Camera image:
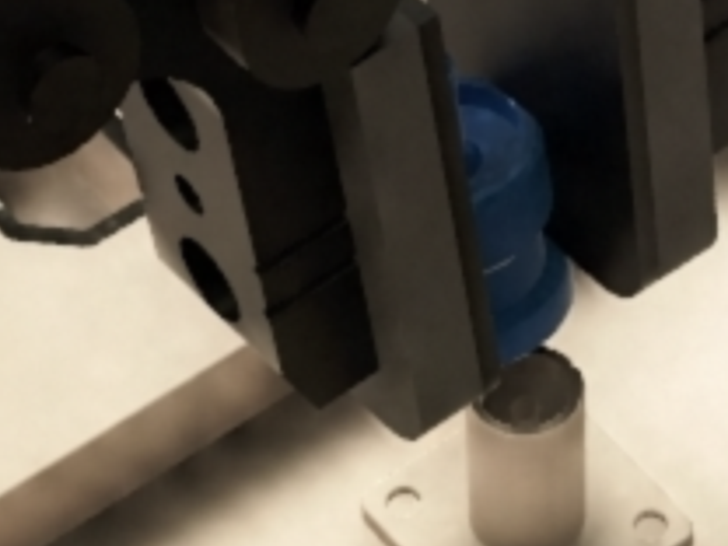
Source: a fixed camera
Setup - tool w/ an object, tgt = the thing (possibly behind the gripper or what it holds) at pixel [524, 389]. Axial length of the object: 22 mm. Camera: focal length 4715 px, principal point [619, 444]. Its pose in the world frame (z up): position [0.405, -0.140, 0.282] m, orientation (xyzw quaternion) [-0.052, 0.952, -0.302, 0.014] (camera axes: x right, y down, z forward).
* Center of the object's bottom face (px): [472, 304]
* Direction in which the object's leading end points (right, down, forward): [0.12, 0.68, 0.73]
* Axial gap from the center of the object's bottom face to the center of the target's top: 1.7 mm
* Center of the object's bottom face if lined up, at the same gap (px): [524, 373]
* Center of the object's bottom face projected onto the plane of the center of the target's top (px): [472, 320]

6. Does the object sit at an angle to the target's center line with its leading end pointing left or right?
Right

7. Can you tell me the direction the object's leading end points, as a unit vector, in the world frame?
[-0.14, 0.12, -0.98]

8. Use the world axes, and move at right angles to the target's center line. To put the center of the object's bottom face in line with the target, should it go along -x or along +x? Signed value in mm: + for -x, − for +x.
+4.2

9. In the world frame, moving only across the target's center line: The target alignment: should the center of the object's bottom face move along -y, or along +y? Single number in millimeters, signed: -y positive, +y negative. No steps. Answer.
-5.4

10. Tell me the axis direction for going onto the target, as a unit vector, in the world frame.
[0.00, 0.00, -1.00]

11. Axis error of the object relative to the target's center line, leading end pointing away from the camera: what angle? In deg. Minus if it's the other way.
-8.1

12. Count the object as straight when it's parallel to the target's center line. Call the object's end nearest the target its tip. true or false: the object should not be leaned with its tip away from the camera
false

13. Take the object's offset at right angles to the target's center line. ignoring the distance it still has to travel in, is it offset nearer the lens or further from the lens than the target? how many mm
further from the lens, 5.9 mm

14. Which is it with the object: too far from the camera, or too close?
Too far from the camera, 5.9 mm.
